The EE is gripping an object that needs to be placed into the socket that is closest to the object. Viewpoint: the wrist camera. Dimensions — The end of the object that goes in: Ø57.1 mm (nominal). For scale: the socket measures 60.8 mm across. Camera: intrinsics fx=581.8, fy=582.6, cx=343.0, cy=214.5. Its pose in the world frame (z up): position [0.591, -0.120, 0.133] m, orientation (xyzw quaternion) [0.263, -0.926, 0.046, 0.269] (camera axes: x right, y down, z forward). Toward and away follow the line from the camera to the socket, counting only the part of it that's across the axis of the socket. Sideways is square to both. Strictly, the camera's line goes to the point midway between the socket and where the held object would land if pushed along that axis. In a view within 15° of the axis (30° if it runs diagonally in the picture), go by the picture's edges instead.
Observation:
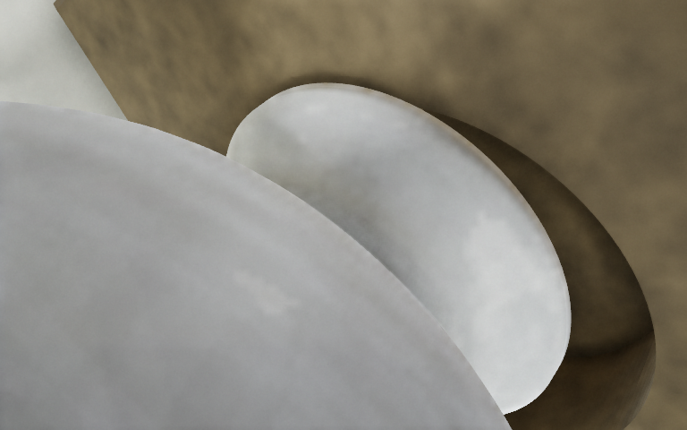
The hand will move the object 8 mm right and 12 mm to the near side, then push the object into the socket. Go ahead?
No. That move goes the wrong way. Move the object 8 mm right and 12 mm to the far side. Then push it straight in.
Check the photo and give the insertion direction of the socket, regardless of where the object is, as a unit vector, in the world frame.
[-0.42, -0.87, -0.25]
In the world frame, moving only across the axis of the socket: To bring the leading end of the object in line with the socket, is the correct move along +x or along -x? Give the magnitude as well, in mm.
-x, 11 mm
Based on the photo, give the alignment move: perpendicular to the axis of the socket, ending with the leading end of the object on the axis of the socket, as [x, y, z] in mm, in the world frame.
[-11.3, 7.0, -5.1]
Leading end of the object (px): [378, 263]
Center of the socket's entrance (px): [426, 298]
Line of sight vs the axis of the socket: 53°
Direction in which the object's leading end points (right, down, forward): [0.57, -0.55, 0.61]
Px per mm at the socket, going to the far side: 4.2
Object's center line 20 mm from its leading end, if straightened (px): [269, 382]
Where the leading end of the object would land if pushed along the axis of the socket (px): [418, 219]
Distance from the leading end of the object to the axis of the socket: 14 mm
